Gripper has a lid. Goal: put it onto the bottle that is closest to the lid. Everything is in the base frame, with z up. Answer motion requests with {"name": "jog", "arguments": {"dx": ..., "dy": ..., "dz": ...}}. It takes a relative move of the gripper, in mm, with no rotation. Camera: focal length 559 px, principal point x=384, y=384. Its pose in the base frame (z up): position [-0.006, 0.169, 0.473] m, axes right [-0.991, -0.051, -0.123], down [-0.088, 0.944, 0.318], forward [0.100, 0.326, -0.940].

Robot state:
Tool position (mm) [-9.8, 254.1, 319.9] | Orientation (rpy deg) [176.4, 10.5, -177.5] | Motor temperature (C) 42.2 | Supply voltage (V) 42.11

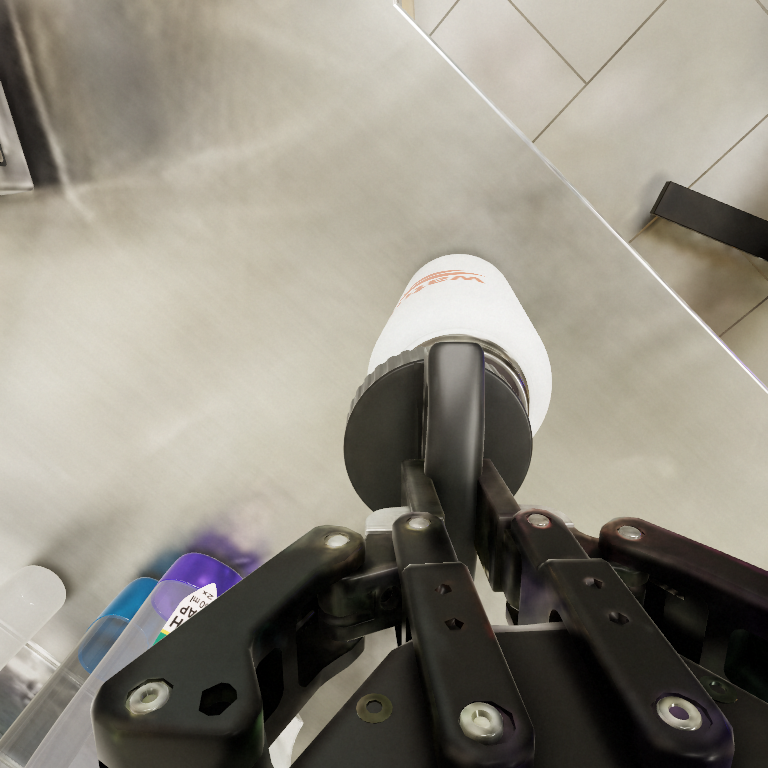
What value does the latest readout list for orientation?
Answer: [176.4, 10.5, -177.5]
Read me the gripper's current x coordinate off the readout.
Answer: -9.8 mm
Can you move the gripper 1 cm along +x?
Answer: {"name": "jog", "arguments": {"dx": 10.0, "dy": 0.0, "dz": 0.0}}
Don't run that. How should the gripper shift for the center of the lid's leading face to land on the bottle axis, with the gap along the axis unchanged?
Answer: {"name": "jog", "arguments": {"dx": -9.6, "dy": 0.8, "dz": 0.0}}
